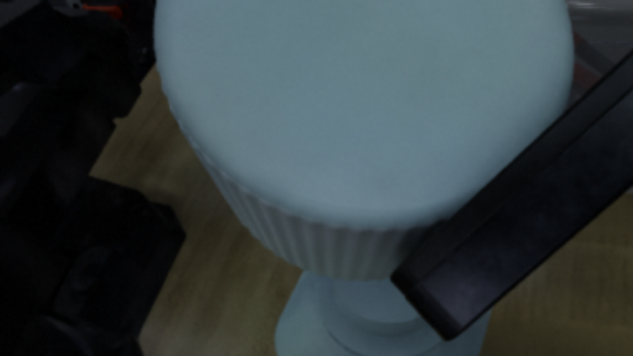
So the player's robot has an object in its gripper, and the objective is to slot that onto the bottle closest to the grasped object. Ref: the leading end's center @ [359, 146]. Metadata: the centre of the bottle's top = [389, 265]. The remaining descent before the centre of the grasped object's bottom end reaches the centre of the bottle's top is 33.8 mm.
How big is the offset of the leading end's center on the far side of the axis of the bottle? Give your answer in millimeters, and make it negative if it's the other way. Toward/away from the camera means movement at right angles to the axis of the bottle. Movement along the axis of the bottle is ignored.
1.6
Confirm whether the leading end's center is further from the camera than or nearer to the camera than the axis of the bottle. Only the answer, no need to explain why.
Further
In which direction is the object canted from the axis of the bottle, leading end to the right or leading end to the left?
Left
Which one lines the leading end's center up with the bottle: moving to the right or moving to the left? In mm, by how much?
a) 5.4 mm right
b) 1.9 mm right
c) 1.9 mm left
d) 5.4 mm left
a
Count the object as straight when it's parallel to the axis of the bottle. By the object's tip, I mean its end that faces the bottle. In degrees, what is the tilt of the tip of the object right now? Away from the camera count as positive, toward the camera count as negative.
+13°
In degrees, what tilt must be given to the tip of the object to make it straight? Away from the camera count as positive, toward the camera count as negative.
-13°
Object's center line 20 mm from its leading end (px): [372, 23]
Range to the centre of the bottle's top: 8.4 cm
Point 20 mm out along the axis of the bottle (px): [392, 212]
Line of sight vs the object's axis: 32 degrees
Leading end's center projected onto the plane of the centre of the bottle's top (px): [366, 259]
